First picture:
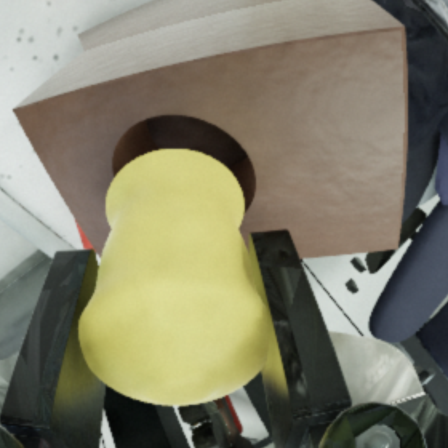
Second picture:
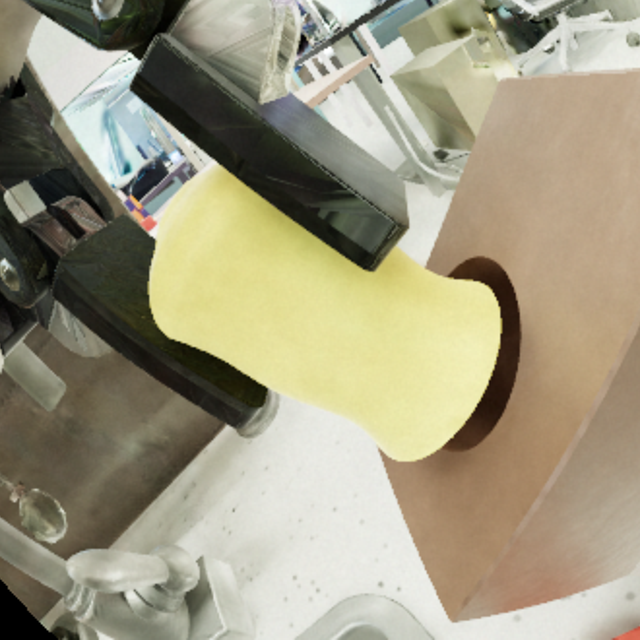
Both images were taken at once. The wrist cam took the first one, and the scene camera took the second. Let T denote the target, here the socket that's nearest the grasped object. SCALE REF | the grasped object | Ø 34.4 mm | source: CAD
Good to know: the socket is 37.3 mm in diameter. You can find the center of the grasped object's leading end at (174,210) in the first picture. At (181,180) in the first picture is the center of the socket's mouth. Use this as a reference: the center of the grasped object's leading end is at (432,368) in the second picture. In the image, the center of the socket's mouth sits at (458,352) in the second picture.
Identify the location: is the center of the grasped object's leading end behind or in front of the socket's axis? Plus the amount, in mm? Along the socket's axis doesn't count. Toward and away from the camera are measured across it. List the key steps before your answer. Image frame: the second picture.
The second picture: leading end at (432,368), socket at (458,352)
The first picture: leading end at (174,210), socket at (181,180)
Let g be the gap along the axis, d the offset away from the second picture's camera, and s the offset downward in the second picture
s ≈ 3.6 mm
In the second picture it looks 3.9 mm out along the axis: 0.87 g + 0.49 d - 0.01 s = 3.9
In the first picture it looks 0.9 mm across the axis (right is positive): -0.87 d - 0.49 s = 0.9
Solving: g = 6.2 mm, d = -3.1 mm
So: 3.1 mm in front

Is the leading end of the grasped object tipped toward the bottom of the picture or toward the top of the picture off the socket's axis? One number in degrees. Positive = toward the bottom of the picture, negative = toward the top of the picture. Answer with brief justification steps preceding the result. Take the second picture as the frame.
Leading end at (432,368)
30 mm back along its center line: (276,278)
If it were straight, that would be at (255,328)
The difference has a component of 54.2 px toward the top of the picture
At about 6.57 px/mm, that's 54.2 / 6.57 = 8.2 mm
Its back end leans asin(8.2 / 30) = 16° that way, so its leading end points toward the bottom of the picture
So: +16

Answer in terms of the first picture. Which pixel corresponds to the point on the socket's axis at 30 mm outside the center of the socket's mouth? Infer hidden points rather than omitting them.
(148,274)

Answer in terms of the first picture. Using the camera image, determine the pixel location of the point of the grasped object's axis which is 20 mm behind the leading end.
(175,266)

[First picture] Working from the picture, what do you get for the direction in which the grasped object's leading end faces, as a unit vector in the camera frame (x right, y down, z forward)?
[-0.04, -0.49, 0.87]

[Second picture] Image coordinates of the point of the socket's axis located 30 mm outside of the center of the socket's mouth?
(296,316)

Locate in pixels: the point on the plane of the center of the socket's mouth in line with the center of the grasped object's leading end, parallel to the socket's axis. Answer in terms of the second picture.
(463,373)

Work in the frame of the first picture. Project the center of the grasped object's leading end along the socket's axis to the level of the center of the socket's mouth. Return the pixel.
(180,194)
